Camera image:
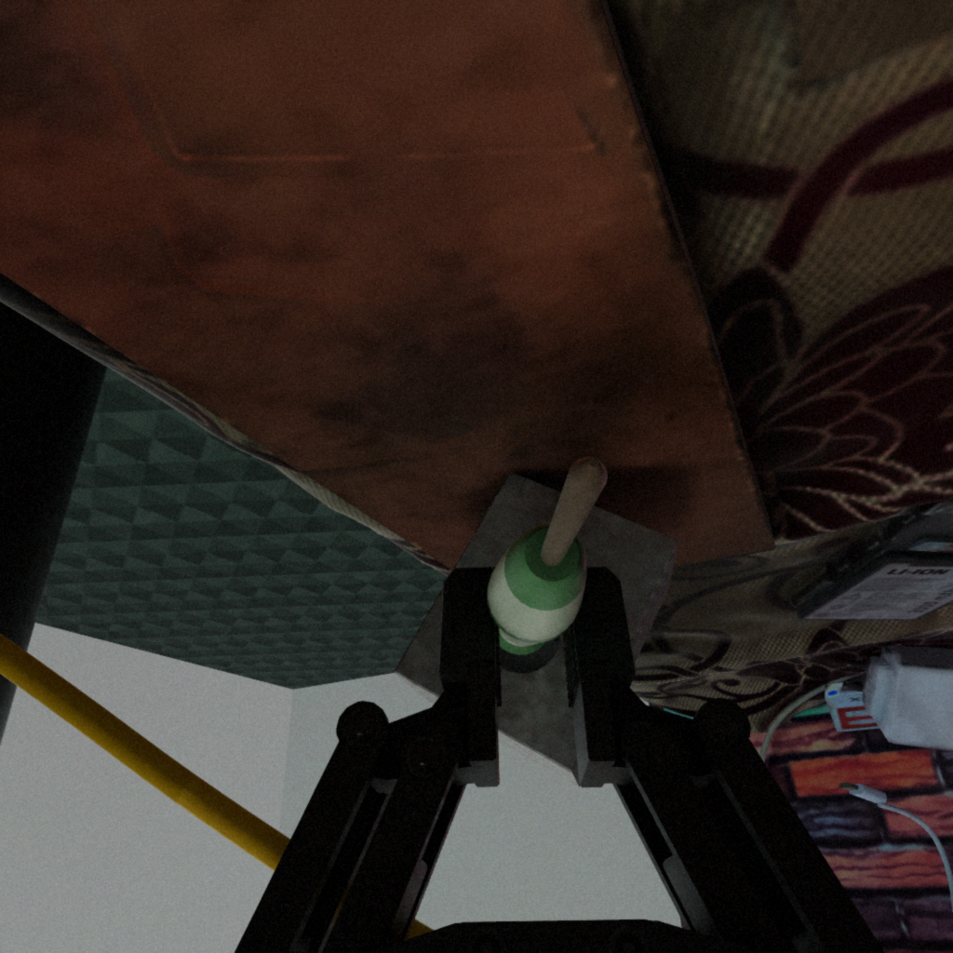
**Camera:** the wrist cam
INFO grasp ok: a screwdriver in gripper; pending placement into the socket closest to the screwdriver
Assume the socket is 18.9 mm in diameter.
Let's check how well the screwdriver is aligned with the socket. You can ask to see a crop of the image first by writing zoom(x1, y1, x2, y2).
zoom(430, 510, 630, 710)
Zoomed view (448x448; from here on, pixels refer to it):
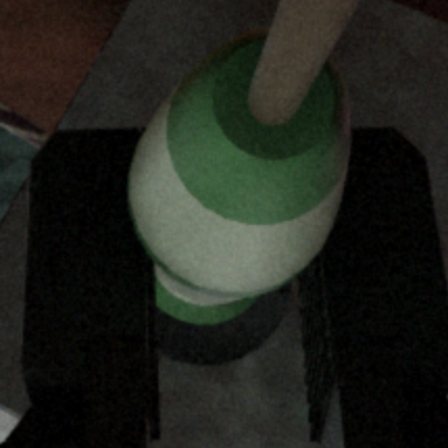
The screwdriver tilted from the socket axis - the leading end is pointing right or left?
Left
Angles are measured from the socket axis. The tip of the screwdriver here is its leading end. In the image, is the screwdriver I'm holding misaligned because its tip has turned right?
No
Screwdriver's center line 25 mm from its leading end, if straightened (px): (172, 178)
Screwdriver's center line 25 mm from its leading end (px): (210, 235)
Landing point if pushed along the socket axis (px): (207, 265)
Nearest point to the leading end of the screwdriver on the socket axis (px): (201, 268)
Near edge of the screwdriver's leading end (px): (227, 318)
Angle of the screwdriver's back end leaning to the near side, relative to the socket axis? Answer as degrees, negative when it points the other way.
+15
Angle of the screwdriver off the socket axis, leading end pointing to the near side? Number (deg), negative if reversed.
-15
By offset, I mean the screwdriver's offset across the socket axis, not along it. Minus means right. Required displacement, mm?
0.7 mm
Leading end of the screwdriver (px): (202, 254)
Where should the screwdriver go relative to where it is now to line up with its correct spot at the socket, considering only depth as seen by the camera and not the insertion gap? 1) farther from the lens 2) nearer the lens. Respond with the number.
2
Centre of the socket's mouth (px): (206, 279)
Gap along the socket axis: 4.3 mm
